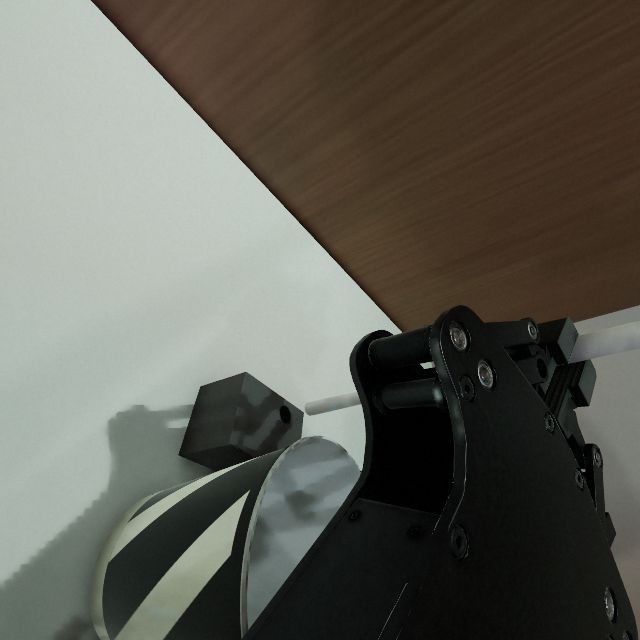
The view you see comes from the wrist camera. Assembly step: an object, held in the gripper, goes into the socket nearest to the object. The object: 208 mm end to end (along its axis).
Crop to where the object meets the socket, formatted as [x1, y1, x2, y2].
[240, 340, 360, 460]
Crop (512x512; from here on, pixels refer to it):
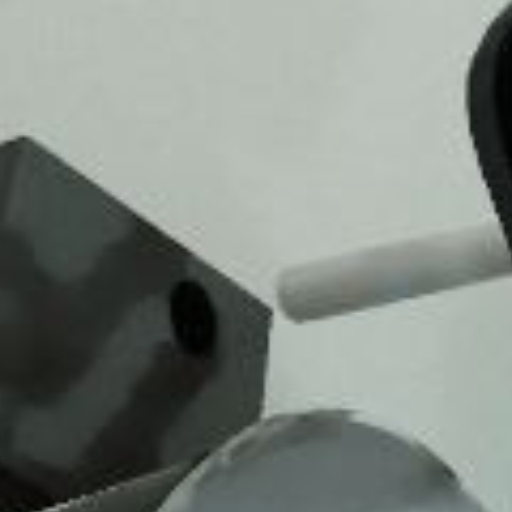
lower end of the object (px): (296, 294)
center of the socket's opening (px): (193, 318)
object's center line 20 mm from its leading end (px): (402, 270)
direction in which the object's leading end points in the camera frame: [-0.68, 0.31, 0.66]
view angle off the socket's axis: 53.6°
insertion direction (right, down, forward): [-0.84, 0.31, 0.45]
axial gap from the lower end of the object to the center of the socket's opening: 21 mm
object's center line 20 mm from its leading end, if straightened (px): (424, 264)
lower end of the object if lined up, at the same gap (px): (316, 288)
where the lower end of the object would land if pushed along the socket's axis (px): (170, 323)

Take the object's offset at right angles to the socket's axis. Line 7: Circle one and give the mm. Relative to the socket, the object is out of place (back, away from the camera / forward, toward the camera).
Forward, toward the camera, 5 mm

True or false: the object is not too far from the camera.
True

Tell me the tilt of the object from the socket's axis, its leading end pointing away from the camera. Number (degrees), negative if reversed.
14.7

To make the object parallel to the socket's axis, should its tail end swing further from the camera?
yes
